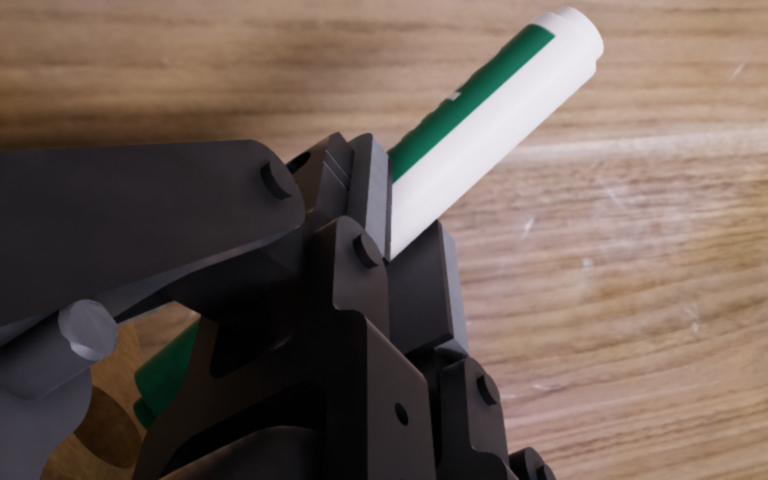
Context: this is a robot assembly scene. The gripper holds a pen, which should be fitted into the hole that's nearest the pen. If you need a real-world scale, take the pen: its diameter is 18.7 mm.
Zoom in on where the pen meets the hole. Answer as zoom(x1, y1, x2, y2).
zoom(0, 250, 230, 480)
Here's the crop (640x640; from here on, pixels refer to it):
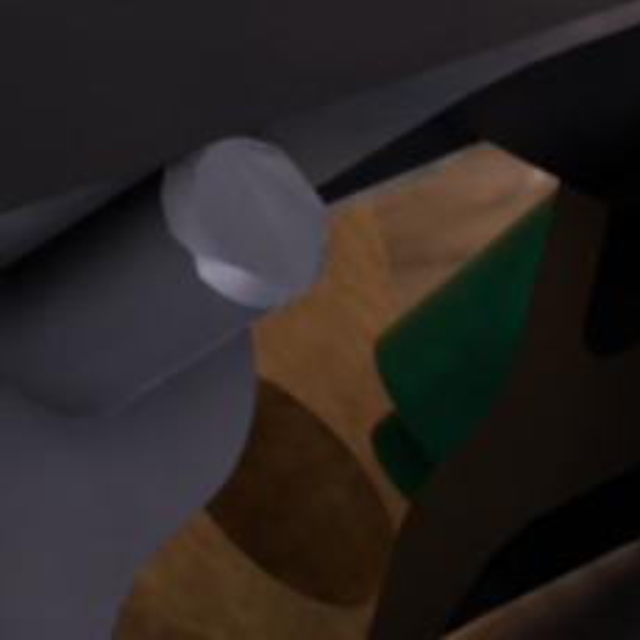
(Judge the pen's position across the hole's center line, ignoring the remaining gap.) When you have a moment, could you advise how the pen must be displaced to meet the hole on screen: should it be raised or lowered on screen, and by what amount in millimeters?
Raised, 5.8 mm
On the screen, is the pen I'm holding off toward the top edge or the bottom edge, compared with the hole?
bottom
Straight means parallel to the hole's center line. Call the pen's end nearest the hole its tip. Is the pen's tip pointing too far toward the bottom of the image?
Yes
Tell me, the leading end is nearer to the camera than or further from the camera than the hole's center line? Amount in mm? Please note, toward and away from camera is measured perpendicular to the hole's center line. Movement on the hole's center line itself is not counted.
Further, 0.6 mm
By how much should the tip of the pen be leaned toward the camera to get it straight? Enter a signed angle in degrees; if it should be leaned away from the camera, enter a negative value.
-6.1°
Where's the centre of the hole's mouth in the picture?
[287, 482]
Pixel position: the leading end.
[419, 480]
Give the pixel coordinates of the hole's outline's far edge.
[341, 439]
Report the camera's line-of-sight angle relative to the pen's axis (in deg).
71.9°
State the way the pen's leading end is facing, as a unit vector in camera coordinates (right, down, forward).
[-0.74, 0.67, -0.07]
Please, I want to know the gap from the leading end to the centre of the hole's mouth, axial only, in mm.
6.7 mm
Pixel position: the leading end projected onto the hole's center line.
[360, 419]
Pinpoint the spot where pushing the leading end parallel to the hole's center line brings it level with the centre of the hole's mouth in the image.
[346, 543]
